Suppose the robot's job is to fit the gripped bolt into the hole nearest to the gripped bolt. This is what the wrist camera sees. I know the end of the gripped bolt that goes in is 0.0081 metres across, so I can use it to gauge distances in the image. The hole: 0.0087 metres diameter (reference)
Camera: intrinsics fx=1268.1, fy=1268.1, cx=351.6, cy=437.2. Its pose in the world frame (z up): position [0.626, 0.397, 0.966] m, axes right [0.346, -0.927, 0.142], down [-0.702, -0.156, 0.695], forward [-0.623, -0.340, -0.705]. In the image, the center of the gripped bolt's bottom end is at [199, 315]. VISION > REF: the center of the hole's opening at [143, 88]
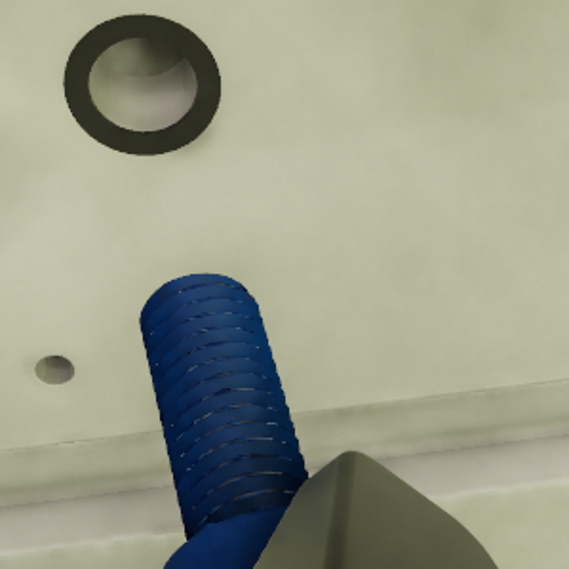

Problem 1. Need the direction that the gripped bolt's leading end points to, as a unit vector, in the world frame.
[0.10, 0.16, -0.98]
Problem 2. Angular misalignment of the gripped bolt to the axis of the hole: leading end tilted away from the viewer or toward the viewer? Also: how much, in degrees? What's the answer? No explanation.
8 degrees toward
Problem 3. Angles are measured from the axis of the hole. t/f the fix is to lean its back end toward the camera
true
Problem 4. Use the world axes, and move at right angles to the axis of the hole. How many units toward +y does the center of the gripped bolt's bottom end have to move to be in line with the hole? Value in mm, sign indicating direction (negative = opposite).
3.3
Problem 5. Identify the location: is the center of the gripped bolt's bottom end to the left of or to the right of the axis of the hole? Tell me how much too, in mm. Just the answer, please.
2.9 mm right
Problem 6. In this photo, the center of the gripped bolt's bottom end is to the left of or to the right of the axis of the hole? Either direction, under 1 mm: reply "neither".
Right
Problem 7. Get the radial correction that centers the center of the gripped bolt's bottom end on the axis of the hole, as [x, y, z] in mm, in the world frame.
[0.6, 3.3, 0.0]
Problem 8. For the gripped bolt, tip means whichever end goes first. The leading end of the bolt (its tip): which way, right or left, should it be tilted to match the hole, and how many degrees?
Right, 7°
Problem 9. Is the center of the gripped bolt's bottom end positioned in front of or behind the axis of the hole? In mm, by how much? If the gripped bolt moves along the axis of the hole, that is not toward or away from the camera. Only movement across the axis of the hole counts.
1.6 mm behind
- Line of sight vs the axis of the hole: 29 degrees
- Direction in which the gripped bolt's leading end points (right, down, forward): [-0.25, -0.78, 0.57]
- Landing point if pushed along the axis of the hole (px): [179, 104]
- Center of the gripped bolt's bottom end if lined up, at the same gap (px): [154, 299]
